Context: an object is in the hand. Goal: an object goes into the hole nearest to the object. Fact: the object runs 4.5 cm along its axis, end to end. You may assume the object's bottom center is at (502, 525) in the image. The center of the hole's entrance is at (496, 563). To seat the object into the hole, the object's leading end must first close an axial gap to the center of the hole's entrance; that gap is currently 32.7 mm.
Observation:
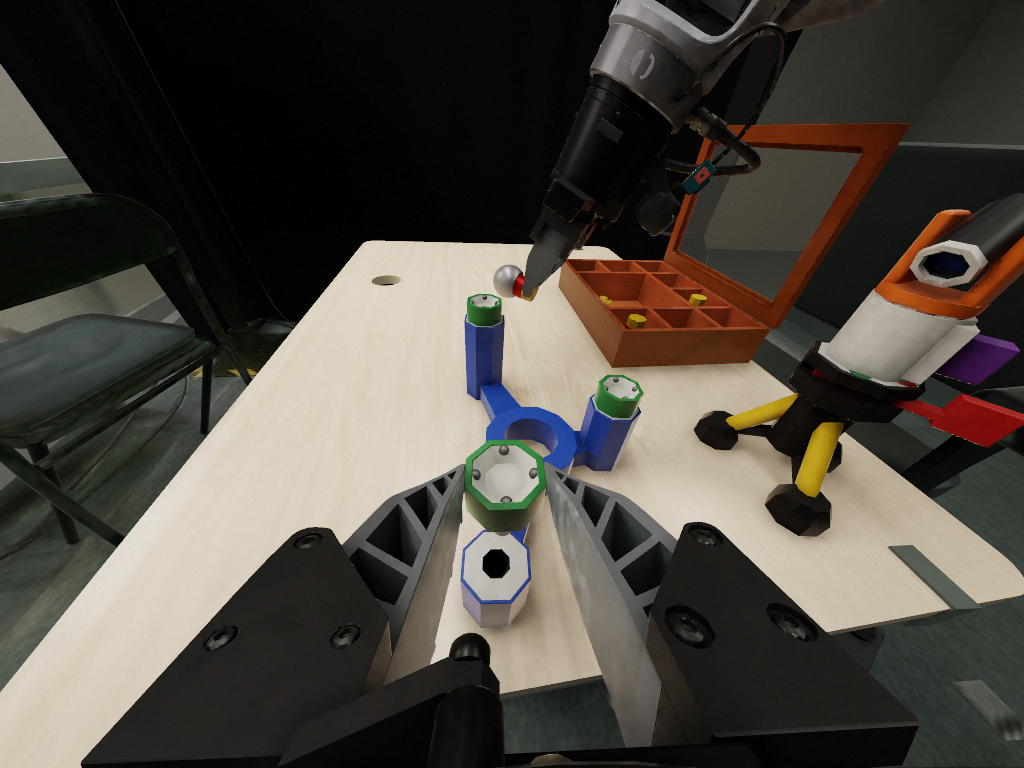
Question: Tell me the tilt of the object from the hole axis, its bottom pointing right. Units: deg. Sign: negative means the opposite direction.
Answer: 1
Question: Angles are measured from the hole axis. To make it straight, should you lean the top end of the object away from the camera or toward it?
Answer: away
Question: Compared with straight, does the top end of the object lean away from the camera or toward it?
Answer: toward
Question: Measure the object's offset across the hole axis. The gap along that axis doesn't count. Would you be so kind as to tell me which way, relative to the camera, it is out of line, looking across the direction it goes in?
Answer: Away from the camera
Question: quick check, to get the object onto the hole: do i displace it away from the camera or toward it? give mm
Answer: toward the camera, 3.8 mm
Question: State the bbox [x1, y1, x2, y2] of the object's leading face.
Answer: [491, 515, 513, 537]
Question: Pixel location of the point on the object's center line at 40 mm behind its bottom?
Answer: (504, 478)
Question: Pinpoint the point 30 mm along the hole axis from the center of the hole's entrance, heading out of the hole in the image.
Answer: (497, 536)
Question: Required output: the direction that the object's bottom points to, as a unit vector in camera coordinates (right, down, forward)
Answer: [-0.04, 0.75, 0.66]
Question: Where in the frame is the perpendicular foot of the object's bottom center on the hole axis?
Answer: (498, 533)
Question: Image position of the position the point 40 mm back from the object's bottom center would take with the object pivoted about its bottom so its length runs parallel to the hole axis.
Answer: (506, 475)
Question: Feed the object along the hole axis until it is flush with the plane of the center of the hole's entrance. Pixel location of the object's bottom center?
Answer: (499, 556)
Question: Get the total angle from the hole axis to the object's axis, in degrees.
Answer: 3°
